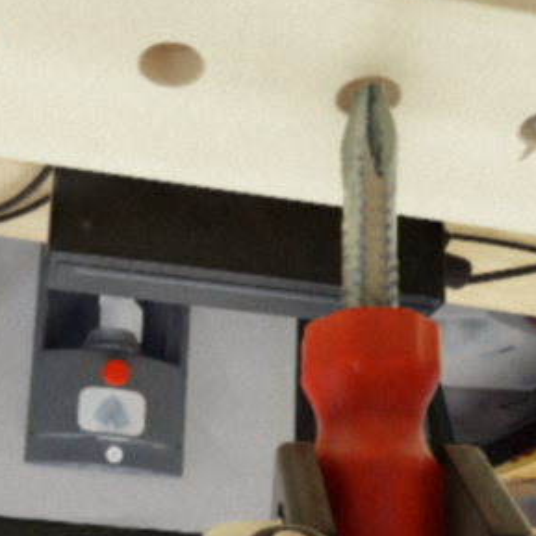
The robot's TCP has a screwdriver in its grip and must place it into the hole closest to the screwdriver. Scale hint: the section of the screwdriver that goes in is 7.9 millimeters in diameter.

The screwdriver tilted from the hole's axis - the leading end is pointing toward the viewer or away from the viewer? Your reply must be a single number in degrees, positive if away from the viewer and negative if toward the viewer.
1
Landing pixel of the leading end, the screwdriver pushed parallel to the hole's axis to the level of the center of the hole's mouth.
(369, 83)
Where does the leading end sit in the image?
(369, 87)
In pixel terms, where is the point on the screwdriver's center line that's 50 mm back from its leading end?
(369, 324)
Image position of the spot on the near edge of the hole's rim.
(368, 78)
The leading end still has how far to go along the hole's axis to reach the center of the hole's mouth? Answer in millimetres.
1 mm
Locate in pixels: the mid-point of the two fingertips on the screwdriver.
(366, 491)
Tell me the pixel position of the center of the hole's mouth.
(368, 98)
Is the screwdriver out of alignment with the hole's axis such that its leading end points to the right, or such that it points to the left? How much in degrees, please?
0 deg
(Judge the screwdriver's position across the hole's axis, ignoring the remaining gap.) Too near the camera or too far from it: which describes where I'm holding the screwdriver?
Too near the camera.
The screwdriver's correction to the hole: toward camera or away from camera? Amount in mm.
Away from camera, 5 mm.
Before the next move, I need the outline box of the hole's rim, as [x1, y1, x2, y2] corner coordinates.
[337, 78, 399, 116]
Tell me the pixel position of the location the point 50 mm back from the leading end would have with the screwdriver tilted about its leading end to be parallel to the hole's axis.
(369, 326)
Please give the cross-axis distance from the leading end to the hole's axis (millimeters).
5 mm
